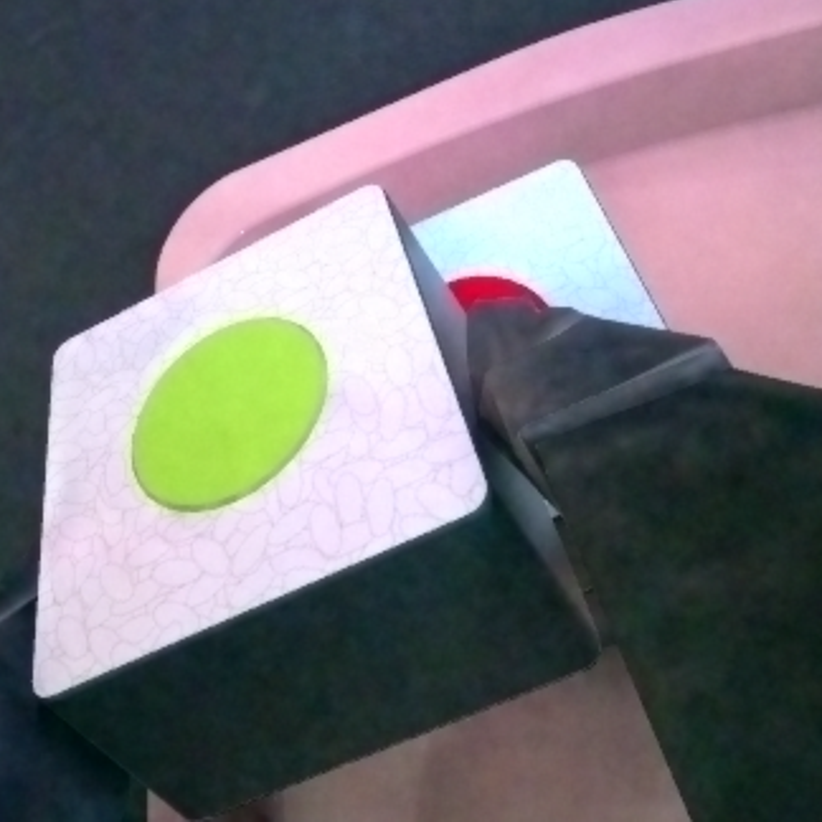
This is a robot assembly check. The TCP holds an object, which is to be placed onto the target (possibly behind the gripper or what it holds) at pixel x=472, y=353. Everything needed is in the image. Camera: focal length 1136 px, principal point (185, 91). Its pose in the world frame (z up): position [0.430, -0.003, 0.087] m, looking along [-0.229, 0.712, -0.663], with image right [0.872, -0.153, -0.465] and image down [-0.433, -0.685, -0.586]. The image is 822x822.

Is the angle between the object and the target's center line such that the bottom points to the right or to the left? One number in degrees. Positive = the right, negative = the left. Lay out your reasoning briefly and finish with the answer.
Bottom at (345, 547)
20 mm back along its center line: (233, 416)
If it were straight, that would be at (251, 466)
The difference has a component of 19.6 px to the left
At about 11.51 px/mm, that's 19.6 / 11.51 = 1.7 mm
Its tail end leans asin(1.7 / 20) = 5° that way, so its bottom points to the right
Answer: 5

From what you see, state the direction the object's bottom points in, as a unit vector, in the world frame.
[0.04, -0.25, -0.97]

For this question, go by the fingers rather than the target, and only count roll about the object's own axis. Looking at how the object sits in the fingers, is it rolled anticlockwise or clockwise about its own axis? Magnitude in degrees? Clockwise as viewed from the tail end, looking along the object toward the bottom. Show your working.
Across its bottom, its midline runs from (173, 623) to (532, 465)
Square in the fingers, that would run from (173, 621) to (532, 467)
So it's rolled about 1° anticlockwise
Answer: 1 degree anticlockwise

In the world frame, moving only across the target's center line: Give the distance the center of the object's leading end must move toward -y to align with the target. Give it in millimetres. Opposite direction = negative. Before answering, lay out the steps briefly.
Move to the right ≈ 12.5 mm, along [0.99, -0.17, 0.00]
Move toward the bottom of the picture ≈ -20.7 mm, along [-0.17, -0.99, 0.00]
y: 12.5 × -0.17 + -20.7 × -0.99 = 18.4 mm
Answer: -18.4

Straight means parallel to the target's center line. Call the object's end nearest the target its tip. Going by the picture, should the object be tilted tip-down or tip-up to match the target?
tip-up

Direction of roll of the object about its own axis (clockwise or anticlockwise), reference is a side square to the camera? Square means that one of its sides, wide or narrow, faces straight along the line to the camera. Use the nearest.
clockwise

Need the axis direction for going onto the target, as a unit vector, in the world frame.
[0.00, 0.00, -1.00]

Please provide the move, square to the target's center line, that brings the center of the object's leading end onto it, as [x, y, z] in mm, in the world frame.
[15.8, 18.2, 0.0]

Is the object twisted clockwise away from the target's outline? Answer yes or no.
No

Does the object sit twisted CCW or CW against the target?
It sits twisted 2° CCW.

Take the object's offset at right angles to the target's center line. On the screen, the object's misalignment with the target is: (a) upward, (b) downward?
(b) downward

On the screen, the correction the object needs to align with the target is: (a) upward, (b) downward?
(a) upward
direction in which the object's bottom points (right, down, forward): [0.53, 0.72, 0.45]
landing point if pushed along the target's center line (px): (381, 578)
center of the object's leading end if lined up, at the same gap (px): (444, 313)
